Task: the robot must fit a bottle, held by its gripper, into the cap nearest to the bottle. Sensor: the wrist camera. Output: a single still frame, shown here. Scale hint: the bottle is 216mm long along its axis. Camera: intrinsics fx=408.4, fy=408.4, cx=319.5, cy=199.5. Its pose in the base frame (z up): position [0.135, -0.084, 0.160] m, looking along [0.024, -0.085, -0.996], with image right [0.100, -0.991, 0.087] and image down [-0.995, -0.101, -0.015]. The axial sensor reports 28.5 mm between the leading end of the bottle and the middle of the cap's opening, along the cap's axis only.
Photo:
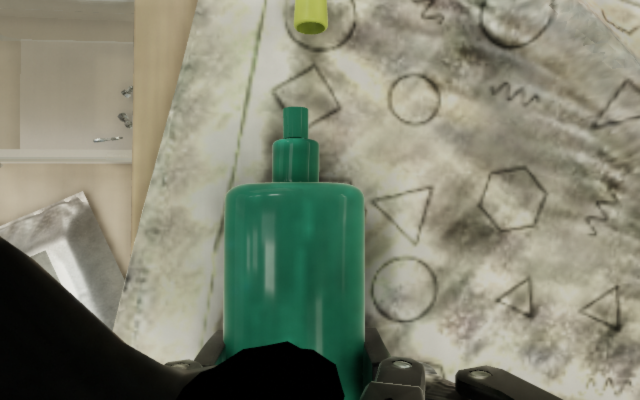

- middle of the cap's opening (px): [310, 28]
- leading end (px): [295, 109]
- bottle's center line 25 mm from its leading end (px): [295, 183]
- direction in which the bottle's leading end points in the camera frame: [0.00, -1.00, 0.02]
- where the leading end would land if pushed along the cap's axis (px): [296, 25]
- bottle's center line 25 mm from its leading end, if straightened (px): [295, 183]
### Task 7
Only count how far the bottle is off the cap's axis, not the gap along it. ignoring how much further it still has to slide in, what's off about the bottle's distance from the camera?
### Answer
it's too close
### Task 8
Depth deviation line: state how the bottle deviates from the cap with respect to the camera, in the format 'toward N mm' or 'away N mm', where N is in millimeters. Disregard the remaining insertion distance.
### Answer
toward 1.8 mm
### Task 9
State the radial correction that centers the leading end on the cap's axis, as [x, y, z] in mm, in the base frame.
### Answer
[0.5, -5.0, -1.5]
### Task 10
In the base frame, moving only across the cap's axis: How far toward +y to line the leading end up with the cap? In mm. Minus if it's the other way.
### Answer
-5.0
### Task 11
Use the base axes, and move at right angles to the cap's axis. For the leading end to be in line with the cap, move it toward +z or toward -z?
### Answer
-z
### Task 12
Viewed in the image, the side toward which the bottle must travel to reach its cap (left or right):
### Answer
Right
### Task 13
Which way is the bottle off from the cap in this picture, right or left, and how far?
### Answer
Left, 5.0 mm
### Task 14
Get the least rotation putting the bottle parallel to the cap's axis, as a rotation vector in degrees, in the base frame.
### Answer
[0, 0, 0]
